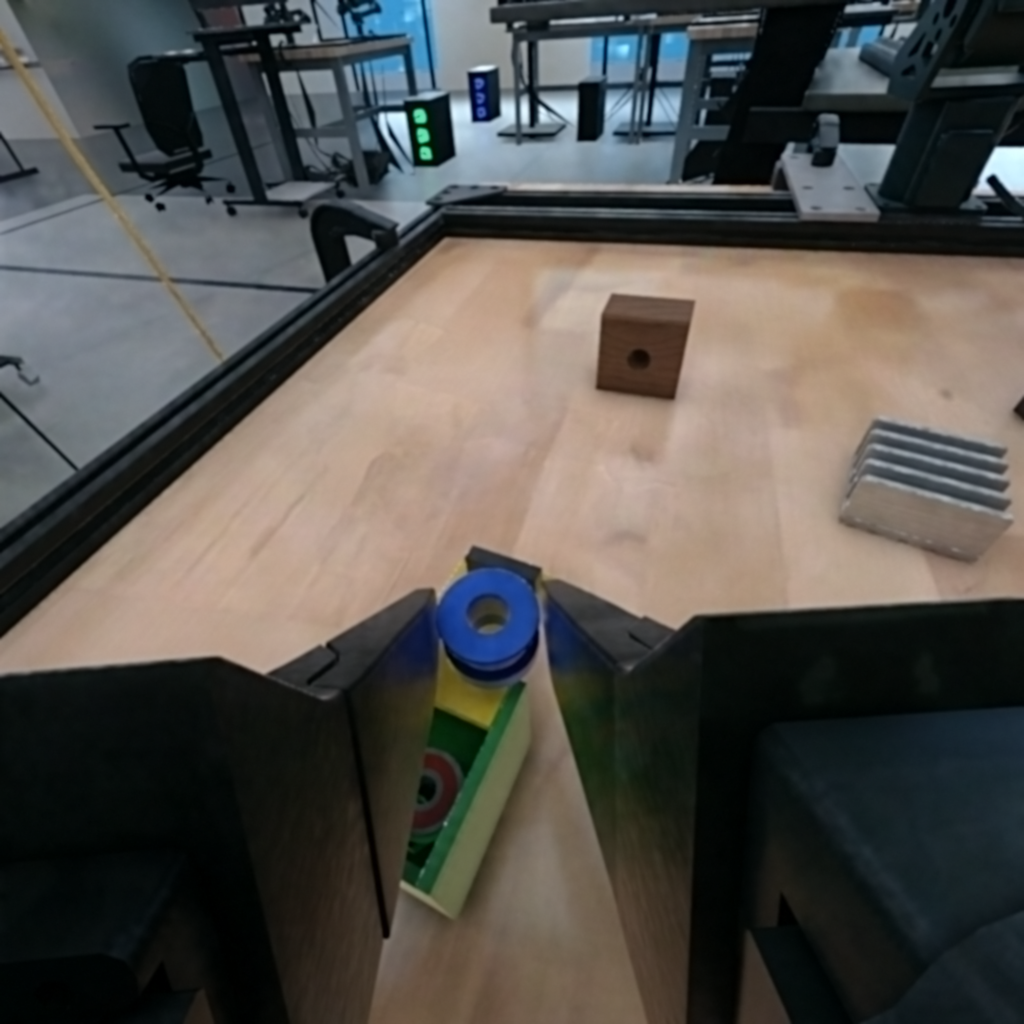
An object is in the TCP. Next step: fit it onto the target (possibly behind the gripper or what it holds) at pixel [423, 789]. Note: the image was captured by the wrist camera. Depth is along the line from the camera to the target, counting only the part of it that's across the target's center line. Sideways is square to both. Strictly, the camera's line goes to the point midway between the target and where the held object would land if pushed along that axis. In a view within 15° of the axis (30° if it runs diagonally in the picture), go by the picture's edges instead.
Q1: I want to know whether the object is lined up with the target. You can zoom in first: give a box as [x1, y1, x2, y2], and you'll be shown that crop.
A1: [250, 550, 690, 990]
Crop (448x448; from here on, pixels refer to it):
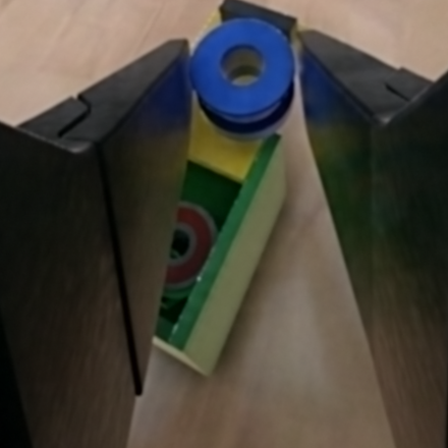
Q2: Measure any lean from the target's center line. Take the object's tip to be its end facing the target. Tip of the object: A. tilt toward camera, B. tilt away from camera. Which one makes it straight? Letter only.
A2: A
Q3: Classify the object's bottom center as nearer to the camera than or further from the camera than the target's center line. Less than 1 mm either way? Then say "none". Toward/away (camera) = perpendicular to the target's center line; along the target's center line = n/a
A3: Further
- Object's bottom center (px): [247, 94]
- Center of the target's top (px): [176, 243]
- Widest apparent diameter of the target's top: 93 px
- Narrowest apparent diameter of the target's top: 80 px
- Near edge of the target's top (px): [187, 288]
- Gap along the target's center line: 31.3 mm
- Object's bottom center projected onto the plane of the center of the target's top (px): [257, 158]
